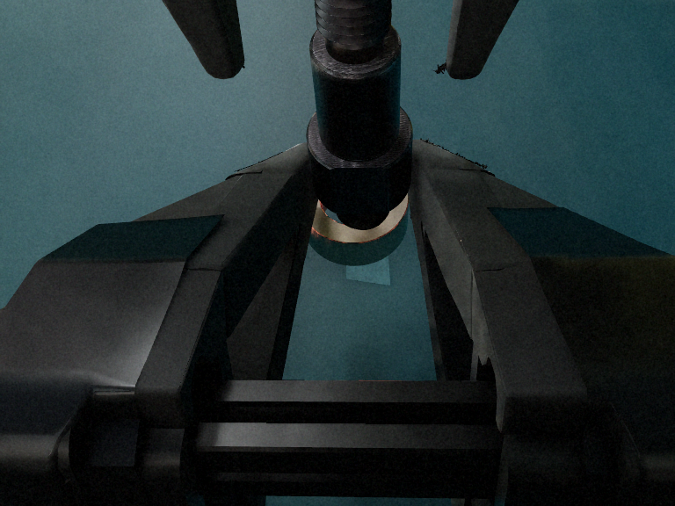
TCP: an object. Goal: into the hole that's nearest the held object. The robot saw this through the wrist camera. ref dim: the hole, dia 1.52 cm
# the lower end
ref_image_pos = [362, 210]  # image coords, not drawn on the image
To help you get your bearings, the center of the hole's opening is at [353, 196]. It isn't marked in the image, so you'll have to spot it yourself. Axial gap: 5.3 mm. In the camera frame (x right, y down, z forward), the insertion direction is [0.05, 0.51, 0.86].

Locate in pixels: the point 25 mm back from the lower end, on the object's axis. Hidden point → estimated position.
[358, 136]
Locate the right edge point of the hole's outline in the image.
[387, 194]
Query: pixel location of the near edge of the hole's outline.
[355, 225]
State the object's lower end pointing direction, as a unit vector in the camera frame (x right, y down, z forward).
[0.05, 0.51, 0.86]
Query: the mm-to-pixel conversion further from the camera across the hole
3.6
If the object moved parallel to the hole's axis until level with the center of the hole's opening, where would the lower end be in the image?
[362, 223]
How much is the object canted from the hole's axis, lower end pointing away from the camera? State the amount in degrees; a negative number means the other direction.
0
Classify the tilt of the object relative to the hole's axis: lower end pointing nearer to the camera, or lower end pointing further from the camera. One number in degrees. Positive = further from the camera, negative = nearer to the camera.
0
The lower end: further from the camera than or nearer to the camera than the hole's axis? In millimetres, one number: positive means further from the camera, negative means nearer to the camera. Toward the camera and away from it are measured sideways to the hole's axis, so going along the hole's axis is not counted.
-7.4
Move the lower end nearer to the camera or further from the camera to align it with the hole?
further
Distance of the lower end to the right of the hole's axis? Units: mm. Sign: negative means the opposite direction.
1.7
